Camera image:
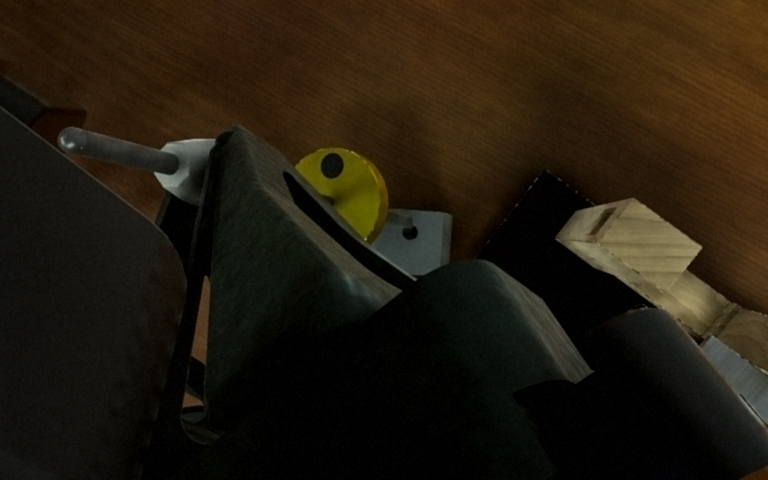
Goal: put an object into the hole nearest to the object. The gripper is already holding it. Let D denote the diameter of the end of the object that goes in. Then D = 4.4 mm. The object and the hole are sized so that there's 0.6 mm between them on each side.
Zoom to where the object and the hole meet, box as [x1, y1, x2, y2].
[360, 170, 460, 270]
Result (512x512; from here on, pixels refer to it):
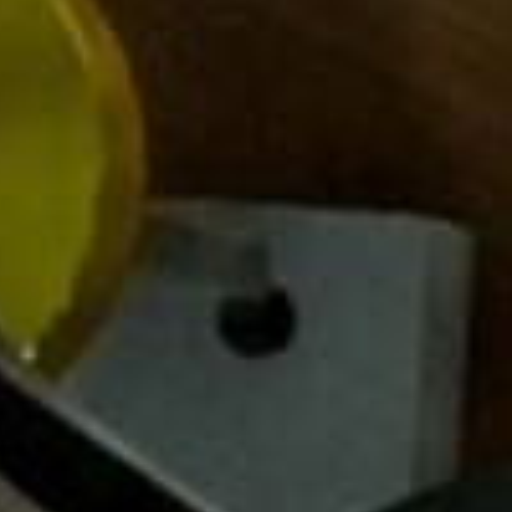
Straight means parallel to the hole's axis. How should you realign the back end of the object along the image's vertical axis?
Tilt it down
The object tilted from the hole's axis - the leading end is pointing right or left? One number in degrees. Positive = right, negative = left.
13.3
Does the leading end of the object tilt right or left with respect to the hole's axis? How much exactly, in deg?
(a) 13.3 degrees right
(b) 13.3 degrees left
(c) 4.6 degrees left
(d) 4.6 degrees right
a
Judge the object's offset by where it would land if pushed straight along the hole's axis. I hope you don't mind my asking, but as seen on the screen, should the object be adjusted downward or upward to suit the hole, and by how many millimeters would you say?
Downward, 3 mm
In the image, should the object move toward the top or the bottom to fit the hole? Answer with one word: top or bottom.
bottom
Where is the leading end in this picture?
(260, 269)
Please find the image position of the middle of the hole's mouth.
(255, 319)
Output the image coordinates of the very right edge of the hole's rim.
(295, 319)
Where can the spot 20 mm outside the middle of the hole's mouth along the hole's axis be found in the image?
(218, 320)
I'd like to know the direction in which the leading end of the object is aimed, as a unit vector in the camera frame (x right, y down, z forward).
[0.38, 0.06, 0.92]
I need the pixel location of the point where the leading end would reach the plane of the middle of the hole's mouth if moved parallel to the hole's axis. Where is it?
(262, 269)
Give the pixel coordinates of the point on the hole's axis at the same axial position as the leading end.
(252, 319)
